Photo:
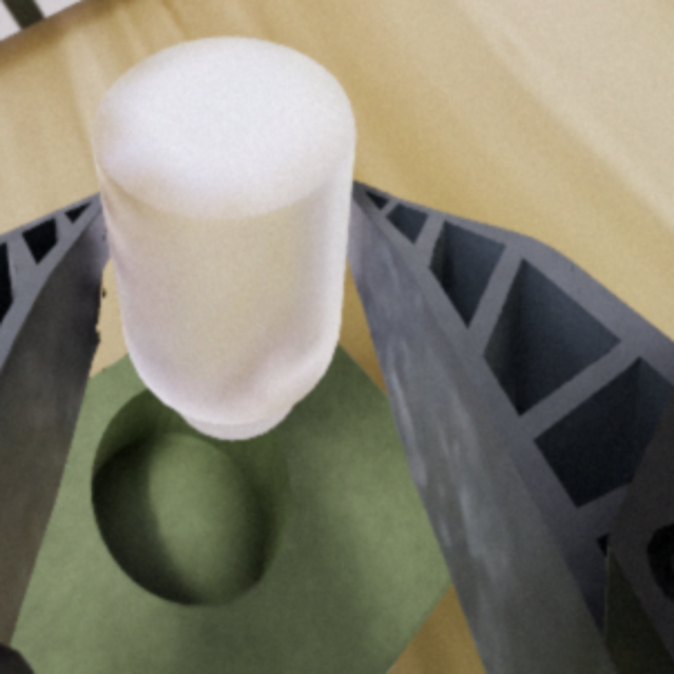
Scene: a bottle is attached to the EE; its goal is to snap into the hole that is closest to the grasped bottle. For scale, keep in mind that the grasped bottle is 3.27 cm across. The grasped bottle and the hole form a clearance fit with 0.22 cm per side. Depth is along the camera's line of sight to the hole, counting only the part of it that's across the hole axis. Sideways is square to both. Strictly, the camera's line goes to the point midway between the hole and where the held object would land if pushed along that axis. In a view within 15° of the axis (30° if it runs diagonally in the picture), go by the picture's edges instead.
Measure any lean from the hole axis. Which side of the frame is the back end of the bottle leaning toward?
Left
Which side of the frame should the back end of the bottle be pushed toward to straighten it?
Right
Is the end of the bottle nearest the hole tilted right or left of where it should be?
right
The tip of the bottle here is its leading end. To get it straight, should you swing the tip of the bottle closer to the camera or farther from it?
closer
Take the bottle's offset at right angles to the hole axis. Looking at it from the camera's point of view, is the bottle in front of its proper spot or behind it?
behind
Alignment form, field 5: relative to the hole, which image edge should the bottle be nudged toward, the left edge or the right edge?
Right edge
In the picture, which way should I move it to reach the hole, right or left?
right
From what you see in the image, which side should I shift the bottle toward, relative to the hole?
The right
